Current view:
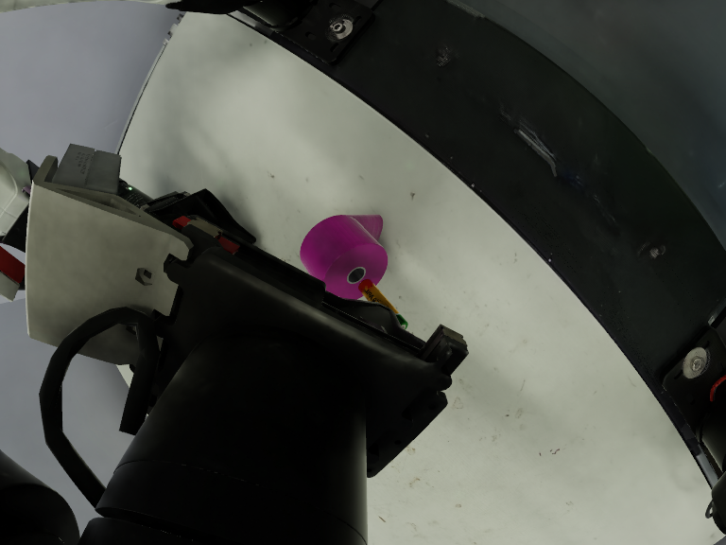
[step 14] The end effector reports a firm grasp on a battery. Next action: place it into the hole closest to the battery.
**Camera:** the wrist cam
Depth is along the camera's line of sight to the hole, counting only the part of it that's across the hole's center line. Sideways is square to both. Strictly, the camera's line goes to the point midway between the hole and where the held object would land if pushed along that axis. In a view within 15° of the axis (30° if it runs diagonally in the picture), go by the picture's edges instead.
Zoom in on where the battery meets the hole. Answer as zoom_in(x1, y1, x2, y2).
zoom_in(330, 230, 430, 330)
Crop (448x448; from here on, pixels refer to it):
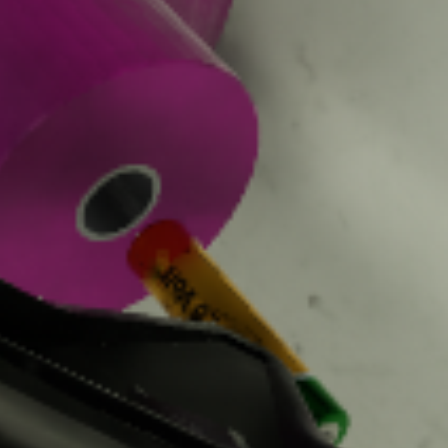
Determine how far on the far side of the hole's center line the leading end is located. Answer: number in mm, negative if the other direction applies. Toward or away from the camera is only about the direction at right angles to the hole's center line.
-0.1
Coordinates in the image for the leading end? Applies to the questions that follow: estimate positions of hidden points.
(154, 244)
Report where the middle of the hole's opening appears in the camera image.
(118, 203)
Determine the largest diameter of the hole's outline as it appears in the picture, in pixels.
81 px
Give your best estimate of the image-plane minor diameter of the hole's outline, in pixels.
49 px
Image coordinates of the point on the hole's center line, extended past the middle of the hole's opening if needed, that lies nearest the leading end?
(153, 246)
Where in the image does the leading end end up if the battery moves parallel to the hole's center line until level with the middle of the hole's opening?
(120, 201)
